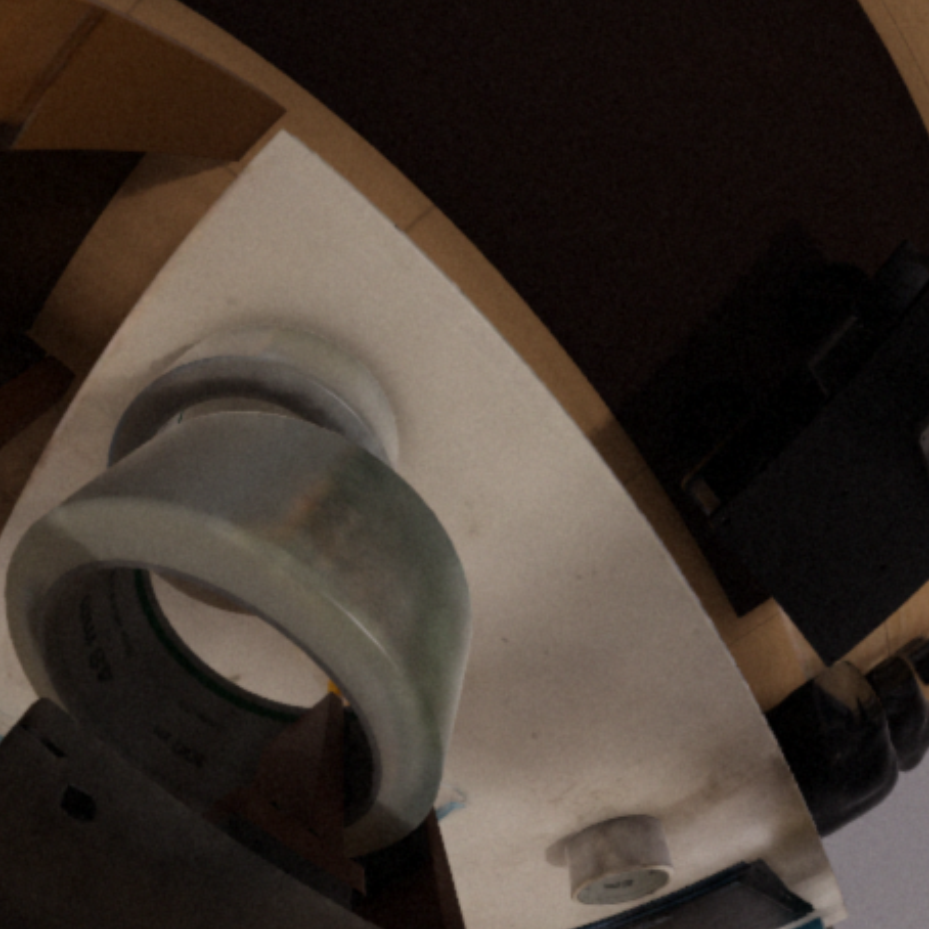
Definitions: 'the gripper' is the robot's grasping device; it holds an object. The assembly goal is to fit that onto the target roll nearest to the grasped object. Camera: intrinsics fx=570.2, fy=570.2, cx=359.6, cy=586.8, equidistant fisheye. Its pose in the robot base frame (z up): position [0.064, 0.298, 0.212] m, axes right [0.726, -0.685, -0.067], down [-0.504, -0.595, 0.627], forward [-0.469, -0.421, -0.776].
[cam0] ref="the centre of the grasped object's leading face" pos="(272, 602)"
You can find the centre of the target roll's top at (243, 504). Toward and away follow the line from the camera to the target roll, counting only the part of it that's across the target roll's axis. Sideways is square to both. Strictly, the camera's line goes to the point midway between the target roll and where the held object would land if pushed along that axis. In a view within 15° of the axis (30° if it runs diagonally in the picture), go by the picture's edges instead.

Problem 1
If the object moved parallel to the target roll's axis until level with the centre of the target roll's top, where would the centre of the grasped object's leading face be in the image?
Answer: (300, 508)
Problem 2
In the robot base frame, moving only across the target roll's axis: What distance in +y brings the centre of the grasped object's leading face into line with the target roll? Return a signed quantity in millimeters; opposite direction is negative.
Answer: 14
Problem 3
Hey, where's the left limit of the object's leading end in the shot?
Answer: (111, 513)
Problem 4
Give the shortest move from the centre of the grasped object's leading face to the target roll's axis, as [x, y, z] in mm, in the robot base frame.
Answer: [-13.4, 14.4, 0.0]
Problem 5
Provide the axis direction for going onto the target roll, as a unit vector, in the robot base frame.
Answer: [0.00, 0.00, -1.00]
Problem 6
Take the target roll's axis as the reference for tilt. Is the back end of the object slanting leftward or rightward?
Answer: It slants leftward.
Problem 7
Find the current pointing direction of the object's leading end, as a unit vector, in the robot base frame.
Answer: [0.11, -0.18, -0.98]
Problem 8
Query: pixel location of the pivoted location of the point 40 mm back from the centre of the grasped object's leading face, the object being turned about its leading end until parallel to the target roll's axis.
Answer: (241, 719)
